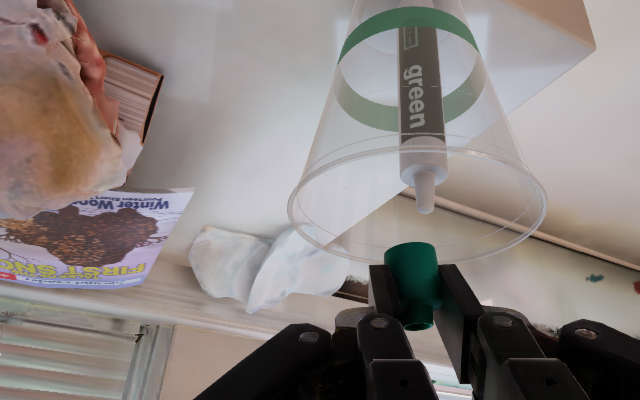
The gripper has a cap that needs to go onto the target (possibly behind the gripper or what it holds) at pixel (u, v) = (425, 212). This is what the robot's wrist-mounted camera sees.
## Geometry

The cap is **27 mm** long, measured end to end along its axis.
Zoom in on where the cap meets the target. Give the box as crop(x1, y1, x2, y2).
crop(320, 160, 490, 330)
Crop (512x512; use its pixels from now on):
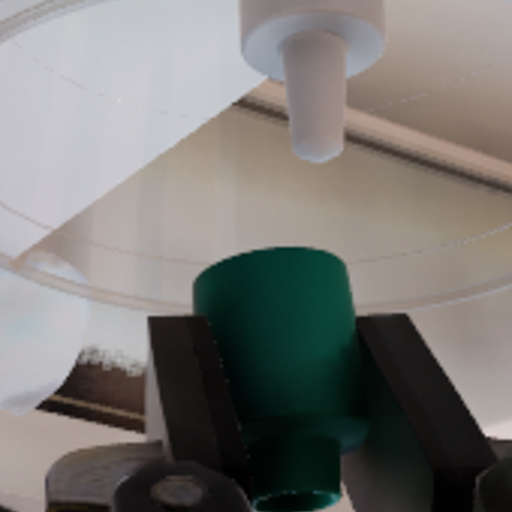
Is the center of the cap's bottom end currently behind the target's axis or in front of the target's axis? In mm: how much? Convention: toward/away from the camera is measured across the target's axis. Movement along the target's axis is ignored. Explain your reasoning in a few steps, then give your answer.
Leading end at (268, 275), target at (318, 159)
Gap along the axis ≈ 12.7 mm
Pushed straight on, it lands at (265, 179)
Its miss has a component of 18.7 px away from the viewer
Scale that way ≈ 3.78 px/mm
Offset = 18.7 / 3.78 = 4.9 mm
So: behind, 4.9 mm
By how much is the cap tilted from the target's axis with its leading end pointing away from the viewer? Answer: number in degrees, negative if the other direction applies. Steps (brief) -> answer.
Leading end at (268, 275)
20 mm back along its center line: (286, 439)
If it were straight, that would be at (272, 440)
The difference has a component of 1.2 px toward the viewer
At about 2.67 px/mm, that's 1.2 / 2.67 = 0.4 mm
Its rear end leans asin(0.4 / 20) = 1° that way, so its leading end points away from the viewer
So: 1
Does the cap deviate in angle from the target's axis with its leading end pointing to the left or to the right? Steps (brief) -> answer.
Leading end at (268, 275)
20 mm back along its center line: (286, 439)
If it were straight, that would be at (272, 440)
The difference has a component of 13.9 px to the right
At about 9.12 px/mm, that's 13.9 / 9.12 = 1.5 mm
Its rear end leans asin(1.5 / 20) = 4° that way, so its leading end points to the left
So: left
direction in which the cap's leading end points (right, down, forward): [0.00, -0.86, 0.52]
